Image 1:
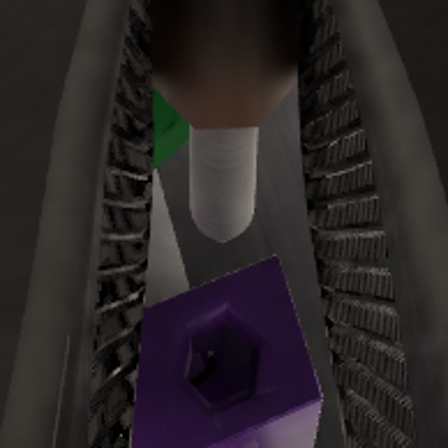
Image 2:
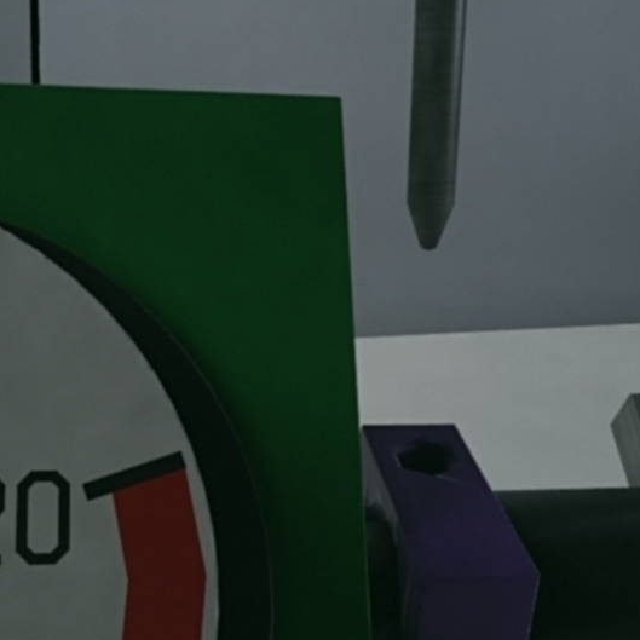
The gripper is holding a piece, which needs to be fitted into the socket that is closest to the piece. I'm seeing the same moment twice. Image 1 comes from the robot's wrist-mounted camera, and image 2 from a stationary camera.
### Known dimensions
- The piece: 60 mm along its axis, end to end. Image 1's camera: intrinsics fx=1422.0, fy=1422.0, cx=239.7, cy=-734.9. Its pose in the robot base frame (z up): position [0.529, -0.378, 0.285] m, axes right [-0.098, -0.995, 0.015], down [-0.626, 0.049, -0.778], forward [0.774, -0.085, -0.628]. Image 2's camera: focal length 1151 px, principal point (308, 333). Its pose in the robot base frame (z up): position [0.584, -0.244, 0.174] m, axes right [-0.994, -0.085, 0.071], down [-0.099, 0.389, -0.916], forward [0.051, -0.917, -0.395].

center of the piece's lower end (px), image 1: (222, 231)
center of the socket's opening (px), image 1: (217, 358)
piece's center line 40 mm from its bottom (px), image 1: (224, 18)
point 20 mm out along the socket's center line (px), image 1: (218, 298)
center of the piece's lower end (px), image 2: (428, 248)
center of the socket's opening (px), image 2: (424, 456)
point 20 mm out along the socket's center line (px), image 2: (441, 321)
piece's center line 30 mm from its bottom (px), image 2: (441, 3)
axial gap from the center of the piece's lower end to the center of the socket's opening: 29.5 mm
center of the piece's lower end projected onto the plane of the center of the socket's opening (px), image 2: (404, 452)
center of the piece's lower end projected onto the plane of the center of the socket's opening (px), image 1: (220, 326)

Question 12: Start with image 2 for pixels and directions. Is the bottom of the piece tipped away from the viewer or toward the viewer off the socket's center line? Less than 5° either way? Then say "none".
none

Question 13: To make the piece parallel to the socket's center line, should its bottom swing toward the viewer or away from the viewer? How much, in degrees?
0°

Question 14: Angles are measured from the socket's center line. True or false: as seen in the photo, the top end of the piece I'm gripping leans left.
True

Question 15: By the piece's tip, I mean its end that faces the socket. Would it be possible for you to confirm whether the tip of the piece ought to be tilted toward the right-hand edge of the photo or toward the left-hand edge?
It ought to be tilted toward the left-hand edge.

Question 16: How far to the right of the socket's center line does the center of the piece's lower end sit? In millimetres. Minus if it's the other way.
-2.8

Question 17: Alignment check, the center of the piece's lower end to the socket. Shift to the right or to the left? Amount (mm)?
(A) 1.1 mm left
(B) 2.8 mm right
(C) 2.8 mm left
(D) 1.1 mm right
B

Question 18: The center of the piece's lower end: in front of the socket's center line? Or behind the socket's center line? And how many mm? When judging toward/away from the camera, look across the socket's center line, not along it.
behind, 0.3 mm
